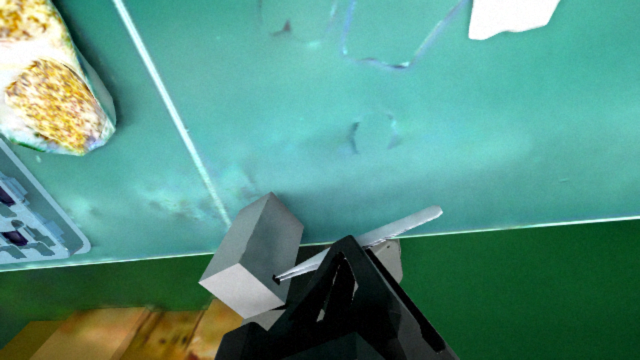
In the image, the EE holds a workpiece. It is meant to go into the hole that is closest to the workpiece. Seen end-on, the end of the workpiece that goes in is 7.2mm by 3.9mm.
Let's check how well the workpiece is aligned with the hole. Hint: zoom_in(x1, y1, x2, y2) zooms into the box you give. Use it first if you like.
zoom_in(230, 220, 330, 320)
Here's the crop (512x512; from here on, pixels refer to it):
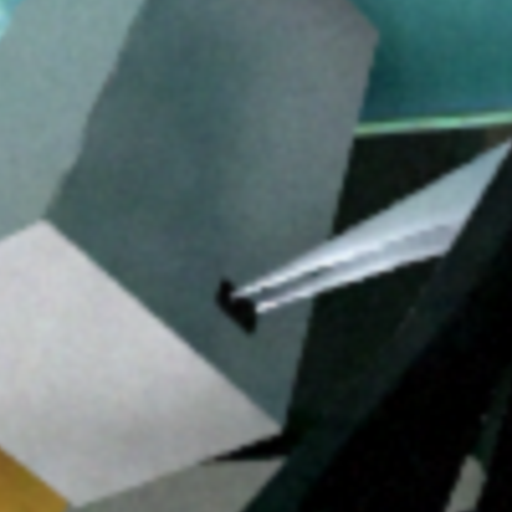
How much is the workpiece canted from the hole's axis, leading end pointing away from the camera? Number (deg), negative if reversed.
-1.2
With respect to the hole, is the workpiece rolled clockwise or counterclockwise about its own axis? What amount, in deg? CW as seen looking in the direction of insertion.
Hard to tell from this view: probably between 10.0° counterclockwise and 45.0° counterclockwise. I'd look again from closer, or from another side.
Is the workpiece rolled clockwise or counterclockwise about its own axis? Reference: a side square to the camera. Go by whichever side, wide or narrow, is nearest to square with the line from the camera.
clockwise
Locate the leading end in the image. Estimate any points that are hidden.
(245, 302)
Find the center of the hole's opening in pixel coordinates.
(237, 306)
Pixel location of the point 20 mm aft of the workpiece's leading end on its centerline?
(362, 251)
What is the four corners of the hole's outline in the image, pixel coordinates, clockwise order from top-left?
(222, 275), (260, 309), (252, 338), (213, 303)
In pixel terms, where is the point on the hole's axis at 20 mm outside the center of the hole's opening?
(351, 258)
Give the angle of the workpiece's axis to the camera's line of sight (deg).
52.4
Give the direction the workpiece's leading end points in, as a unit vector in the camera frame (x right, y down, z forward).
[-0.81, 0.46, 0.37]
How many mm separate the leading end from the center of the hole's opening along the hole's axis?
3 mm
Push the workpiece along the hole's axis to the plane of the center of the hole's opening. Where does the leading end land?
(229, 309)
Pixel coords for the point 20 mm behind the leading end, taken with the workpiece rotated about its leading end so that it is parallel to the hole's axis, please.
(361, 253)
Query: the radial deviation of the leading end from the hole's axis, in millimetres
2
